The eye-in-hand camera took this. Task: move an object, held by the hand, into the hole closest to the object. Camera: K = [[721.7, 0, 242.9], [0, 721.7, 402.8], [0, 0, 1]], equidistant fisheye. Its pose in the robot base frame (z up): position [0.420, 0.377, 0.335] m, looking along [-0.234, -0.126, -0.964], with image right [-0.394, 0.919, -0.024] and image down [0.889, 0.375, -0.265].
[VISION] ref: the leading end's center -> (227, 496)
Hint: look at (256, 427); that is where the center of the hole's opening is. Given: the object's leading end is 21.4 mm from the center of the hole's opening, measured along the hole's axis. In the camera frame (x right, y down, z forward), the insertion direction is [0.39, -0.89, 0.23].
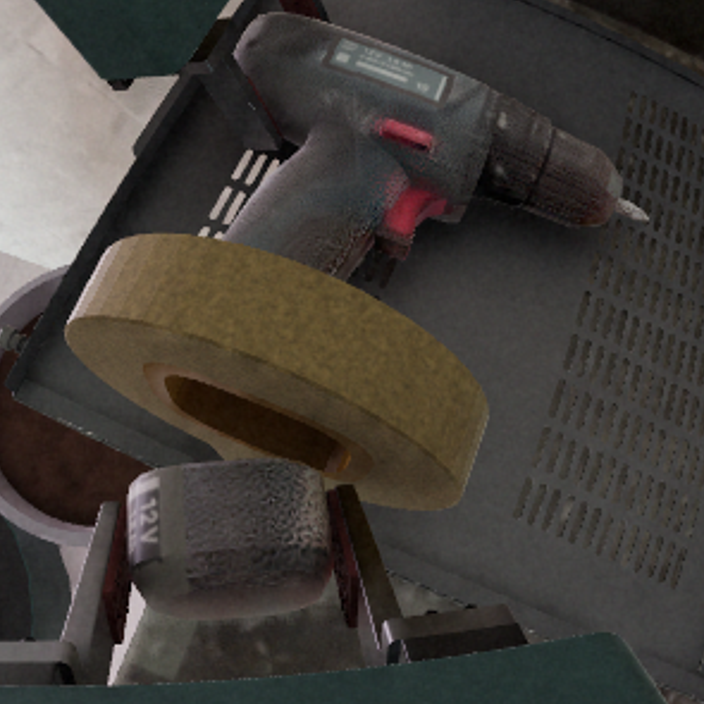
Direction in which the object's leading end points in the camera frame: [-0.07, -0.86, 0.50]

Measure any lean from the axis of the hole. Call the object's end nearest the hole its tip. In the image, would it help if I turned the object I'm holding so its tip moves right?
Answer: Yes

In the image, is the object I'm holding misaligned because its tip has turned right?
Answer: No
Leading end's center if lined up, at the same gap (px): (226, 496)

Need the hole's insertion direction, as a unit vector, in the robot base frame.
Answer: [-1.00, 0.00, 0.00]
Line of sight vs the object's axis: 67.2 deg

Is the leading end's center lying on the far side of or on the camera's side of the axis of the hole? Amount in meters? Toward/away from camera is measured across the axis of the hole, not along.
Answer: Can't tell exactly from this view: probably between 0.0080 m to the camera's side and 0.0050 m to the far side. I'd look again from closer, or from another side.
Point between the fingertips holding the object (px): (230, 522)

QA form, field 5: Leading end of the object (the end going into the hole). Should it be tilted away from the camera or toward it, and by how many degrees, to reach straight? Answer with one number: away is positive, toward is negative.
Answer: -19.1°

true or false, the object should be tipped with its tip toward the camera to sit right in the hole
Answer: true
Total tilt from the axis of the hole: 31.2 deg
